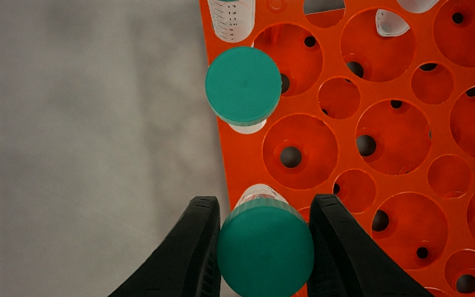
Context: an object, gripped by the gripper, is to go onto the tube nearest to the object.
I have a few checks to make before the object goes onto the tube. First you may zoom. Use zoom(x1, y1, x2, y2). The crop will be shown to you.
zoom(150, 127, 320, 297)
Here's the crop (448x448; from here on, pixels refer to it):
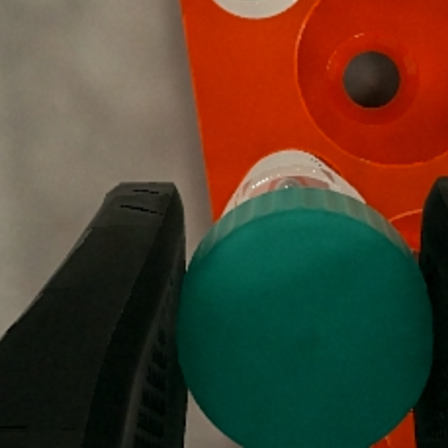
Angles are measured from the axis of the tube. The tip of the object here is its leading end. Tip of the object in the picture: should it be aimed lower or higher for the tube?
lower
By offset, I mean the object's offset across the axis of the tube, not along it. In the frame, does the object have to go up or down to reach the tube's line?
It has to go up in the frame.
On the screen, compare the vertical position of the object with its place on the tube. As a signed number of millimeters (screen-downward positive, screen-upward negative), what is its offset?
+3.7 mm
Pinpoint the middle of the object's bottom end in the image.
[302, 307]
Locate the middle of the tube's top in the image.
[297, 246]
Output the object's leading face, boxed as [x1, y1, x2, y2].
[180, 185, 426, 427]
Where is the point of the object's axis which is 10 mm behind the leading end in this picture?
[305, 337]
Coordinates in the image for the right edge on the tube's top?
[380, 247]
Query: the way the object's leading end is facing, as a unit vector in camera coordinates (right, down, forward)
[0.03, -0.06, 1.00]
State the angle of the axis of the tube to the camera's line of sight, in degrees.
5°
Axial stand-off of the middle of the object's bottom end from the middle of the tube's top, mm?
Unclear when looking along the axis: roughly 10 to 25 mm. A side view would help.
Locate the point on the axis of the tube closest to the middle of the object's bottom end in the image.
[301, 264]
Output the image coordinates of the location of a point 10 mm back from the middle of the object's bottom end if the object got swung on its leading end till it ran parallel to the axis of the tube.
[305, 322]
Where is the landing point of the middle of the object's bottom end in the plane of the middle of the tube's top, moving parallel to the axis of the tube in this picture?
[298, 283]
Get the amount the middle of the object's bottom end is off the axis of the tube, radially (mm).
3.7 mm
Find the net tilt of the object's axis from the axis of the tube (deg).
7°
